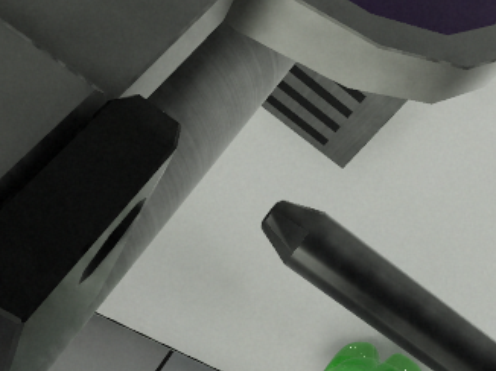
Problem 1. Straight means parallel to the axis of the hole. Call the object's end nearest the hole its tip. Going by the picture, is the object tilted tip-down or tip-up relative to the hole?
tip-up

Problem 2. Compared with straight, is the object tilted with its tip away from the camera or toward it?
It's tilted with its tip away from the camera.

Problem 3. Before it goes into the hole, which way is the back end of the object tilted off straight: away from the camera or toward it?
The back end is tilted 6.7° toward the camera.

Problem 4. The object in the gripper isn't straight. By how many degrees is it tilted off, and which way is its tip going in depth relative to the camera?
6.7°, tip away from the camera

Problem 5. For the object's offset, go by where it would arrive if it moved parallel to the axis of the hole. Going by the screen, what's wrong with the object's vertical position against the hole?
It's high

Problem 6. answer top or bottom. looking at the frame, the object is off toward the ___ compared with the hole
top

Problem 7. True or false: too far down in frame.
False
